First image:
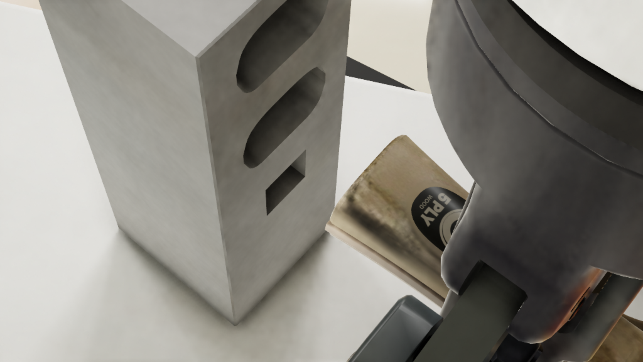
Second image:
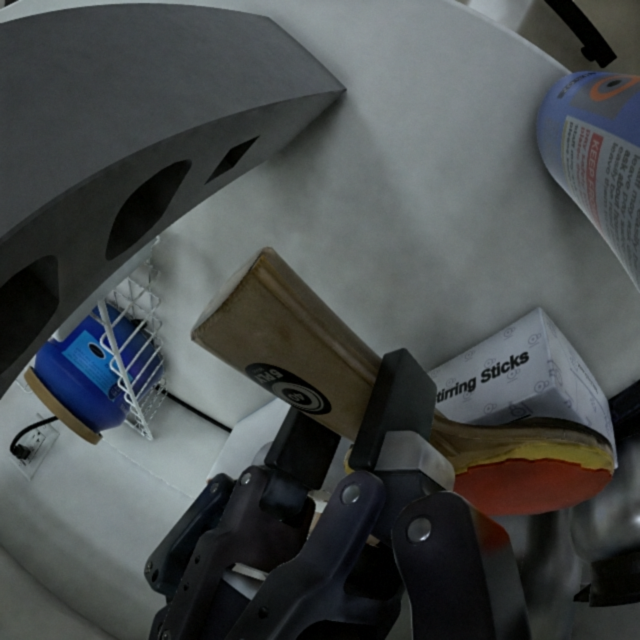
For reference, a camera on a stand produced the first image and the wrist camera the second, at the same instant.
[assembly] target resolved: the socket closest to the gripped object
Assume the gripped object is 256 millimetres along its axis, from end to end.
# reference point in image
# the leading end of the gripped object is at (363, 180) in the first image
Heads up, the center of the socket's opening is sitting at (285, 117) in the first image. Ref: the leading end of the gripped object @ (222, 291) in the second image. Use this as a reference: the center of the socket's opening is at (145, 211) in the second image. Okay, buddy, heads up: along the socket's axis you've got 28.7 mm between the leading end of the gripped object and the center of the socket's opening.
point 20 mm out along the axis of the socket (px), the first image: (340, 160)
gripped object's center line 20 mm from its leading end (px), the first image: (421, 227)
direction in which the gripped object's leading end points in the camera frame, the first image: [-0.76, -0.62, 0.21]
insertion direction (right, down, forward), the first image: [-0.76, -0.59, 0.27]
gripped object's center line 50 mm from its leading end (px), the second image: (349, 394)
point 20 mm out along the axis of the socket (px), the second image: (199, 265)
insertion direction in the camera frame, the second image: [-0.66, -0.67, -0.35]
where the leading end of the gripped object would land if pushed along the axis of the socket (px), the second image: (144, 214)
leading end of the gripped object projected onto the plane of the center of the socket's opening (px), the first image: (283, 119)

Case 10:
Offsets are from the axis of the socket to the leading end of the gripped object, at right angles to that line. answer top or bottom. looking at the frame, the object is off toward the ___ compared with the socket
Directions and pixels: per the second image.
bottom

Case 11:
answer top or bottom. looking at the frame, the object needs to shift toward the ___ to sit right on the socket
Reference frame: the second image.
top

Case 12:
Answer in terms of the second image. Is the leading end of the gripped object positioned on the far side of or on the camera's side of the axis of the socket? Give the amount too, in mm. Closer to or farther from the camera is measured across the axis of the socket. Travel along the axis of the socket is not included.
far side, 0.5 mm

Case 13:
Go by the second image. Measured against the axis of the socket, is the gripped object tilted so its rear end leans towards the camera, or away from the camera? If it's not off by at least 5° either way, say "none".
none

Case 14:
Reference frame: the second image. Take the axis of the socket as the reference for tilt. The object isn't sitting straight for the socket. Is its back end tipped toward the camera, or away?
Away

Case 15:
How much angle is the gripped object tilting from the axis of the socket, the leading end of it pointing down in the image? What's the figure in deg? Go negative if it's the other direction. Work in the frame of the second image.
+3

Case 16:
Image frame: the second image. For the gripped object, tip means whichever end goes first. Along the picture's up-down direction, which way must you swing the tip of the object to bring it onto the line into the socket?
Upward

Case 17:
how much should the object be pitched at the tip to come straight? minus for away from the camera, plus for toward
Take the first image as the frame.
-4°
